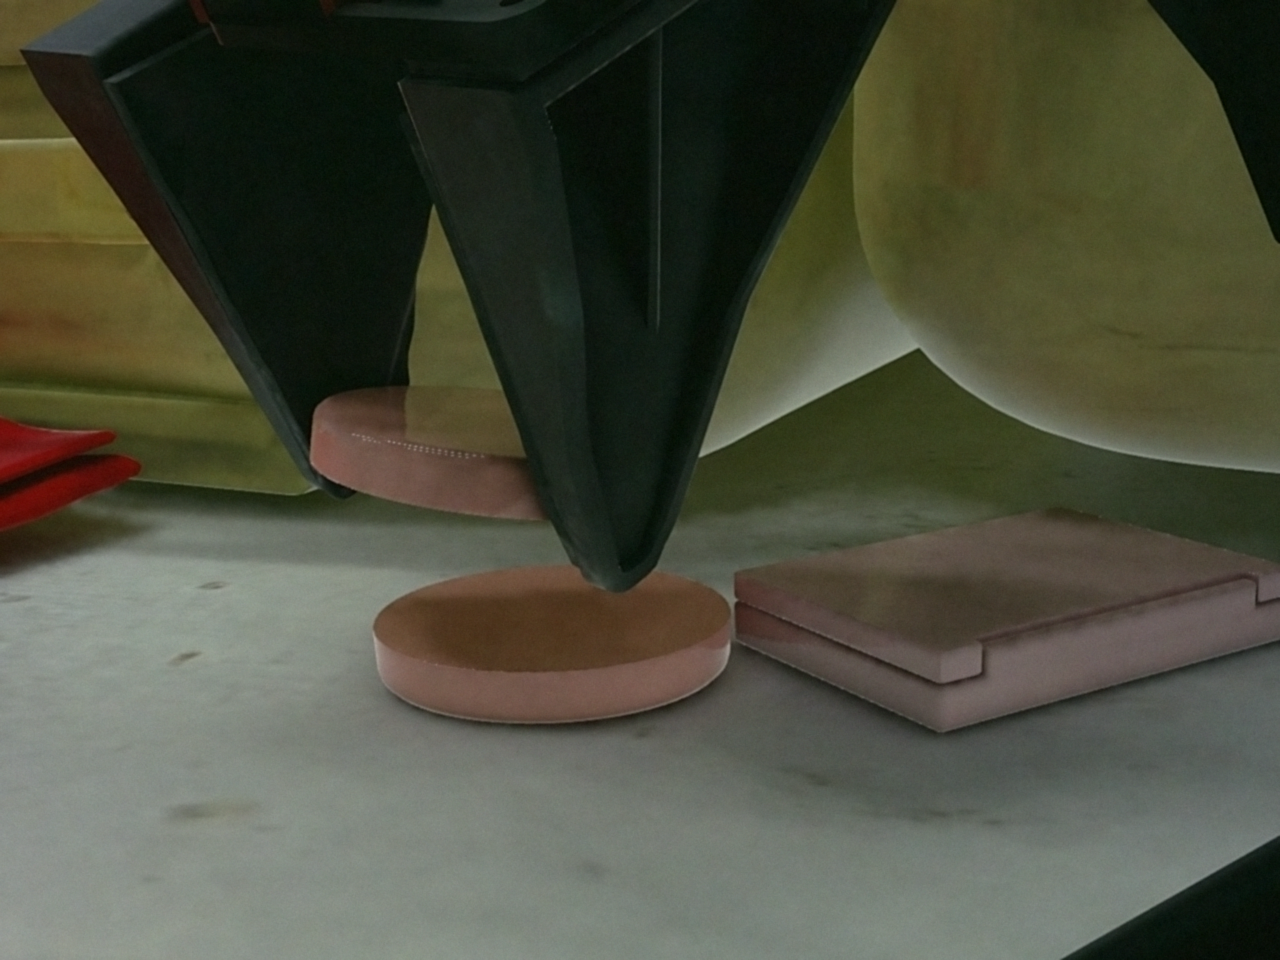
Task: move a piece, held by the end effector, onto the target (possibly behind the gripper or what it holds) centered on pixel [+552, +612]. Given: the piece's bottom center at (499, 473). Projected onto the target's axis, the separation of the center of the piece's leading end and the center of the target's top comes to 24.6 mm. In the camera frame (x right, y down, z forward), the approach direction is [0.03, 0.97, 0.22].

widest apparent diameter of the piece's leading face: 376 px
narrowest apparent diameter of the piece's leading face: 80 px
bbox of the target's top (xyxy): [372, 564, 732, 671]
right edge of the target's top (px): (731, 603)
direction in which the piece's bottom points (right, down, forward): [-0.11, 0.97, 0.21]
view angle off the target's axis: 72.9°
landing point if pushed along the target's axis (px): (506, 628)
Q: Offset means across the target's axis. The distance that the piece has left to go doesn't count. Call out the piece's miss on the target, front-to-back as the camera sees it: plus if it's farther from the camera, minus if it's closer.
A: -7.0 mm
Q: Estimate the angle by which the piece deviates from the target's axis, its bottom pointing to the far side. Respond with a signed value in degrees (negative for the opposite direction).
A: -0.3
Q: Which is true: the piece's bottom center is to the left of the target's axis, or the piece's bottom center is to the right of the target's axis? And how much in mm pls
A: left, 7.2 mm
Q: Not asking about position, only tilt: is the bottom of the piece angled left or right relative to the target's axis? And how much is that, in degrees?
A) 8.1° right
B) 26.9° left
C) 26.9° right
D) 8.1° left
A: D
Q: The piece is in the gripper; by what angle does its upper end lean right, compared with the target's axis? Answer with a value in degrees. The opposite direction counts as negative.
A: 8.1
